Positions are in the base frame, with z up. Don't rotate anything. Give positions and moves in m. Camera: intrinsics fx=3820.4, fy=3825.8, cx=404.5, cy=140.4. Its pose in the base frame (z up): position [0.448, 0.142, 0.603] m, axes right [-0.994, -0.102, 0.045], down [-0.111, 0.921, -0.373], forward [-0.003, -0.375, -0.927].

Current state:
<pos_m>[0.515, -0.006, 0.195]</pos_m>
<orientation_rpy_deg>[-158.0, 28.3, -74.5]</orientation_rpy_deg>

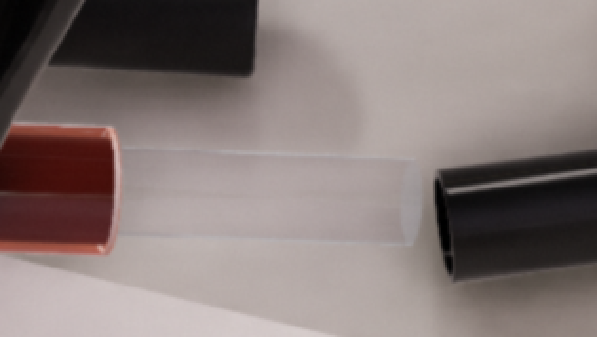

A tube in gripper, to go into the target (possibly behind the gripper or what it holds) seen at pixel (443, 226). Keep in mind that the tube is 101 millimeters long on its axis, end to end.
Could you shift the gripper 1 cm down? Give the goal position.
[0.515, -0.006, 0.185]
